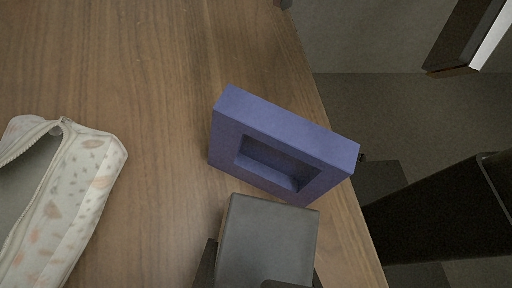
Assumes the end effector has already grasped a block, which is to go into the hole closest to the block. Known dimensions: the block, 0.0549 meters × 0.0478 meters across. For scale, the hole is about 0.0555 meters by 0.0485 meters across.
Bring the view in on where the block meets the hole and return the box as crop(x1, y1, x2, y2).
crop(180, 38, 430, 288)
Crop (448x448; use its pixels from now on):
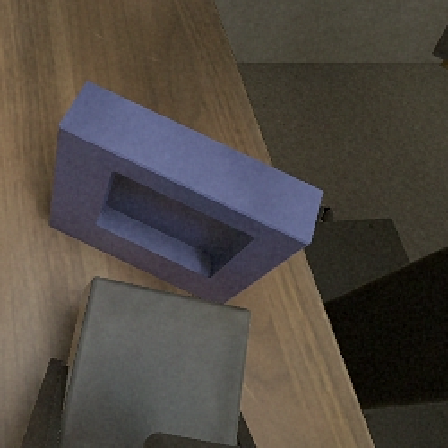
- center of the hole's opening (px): [166, 230]
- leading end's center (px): [159, 296]
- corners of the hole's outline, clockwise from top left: [112, 170], [255, 237], [209, 278], [95, 224]
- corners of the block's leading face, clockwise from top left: [93, 274], [253, 309], [209, 312], [84, 285]
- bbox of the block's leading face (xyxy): [84, 274, 253, 312]
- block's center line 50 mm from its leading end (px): [134, 441]
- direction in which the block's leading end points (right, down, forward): [0.19, -0.94, 0.29]
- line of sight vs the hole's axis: 63 degrees
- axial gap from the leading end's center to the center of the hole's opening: 24.5 mm
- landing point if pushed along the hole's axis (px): [181, 242]
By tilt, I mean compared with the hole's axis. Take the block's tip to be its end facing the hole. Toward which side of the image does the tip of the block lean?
Left
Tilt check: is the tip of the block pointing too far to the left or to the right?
left
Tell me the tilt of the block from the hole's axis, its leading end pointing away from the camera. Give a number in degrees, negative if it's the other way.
-14
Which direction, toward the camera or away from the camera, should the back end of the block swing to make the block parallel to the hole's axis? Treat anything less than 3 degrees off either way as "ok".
toward
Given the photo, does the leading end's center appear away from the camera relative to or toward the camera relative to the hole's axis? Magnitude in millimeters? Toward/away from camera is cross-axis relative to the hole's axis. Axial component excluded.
away, 4.4 mm
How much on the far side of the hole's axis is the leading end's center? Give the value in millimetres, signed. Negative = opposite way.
4.4
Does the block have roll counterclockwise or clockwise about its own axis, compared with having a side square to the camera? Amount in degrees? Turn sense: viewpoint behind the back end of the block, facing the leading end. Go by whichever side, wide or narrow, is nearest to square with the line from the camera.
clockwise, 11 degrees
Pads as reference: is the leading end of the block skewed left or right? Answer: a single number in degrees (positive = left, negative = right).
0
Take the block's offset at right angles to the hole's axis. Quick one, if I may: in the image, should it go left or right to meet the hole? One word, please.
left
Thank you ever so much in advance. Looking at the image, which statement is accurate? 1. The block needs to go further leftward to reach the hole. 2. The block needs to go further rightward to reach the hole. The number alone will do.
1
